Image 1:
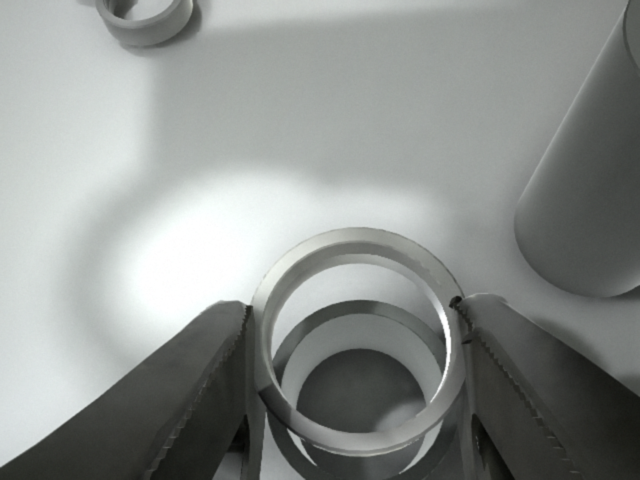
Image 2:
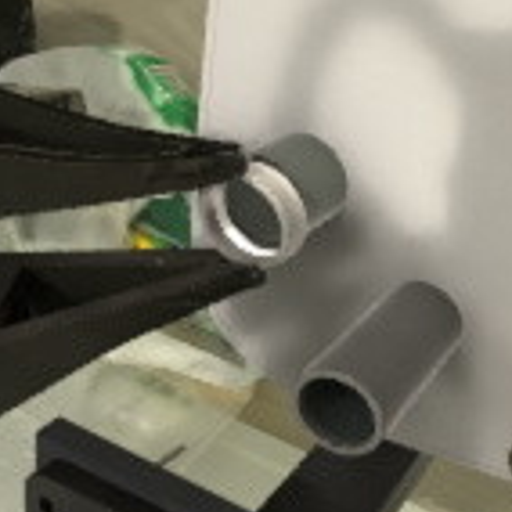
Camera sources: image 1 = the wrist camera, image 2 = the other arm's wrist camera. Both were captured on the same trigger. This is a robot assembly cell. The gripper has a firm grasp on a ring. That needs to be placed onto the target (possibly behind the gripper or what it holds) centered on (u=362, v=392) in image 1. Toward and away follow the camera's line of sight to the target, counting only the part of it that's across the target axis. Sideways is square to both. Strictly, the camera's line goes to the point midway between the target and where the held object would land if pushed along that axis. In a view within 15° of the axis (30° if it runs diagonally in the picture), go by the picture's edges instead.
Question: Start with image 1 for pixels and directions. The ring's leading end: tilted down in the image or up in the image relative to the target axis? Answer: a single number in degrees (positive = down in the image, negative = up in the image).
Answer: -1.3
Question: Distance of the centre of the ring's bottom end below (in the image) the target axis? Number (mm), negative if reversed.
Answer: -5
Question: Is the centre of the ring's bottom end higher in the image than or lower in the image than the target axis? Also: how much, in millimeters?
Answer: 5 mm higher
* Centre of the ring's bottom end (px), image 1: (358, 346)
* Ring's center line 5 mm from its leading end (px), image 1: (357, 337)
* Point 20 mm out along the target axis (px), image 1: (364, 361)
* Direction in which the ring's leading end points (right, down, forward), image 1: [0.07, 0.37, 0.92]
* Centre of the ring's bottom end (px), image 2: (262, 210)
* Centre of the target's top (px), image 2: (261, 202)
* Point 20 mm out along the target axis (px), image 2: (210, 230)
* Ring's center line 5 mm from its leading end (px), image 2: (249, 217)
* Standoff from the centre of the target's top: 6 mm
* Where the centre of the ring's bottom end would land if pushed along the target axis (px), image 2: (276, 202)
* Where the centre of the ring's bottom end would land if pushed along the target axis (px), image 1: (358, 356)
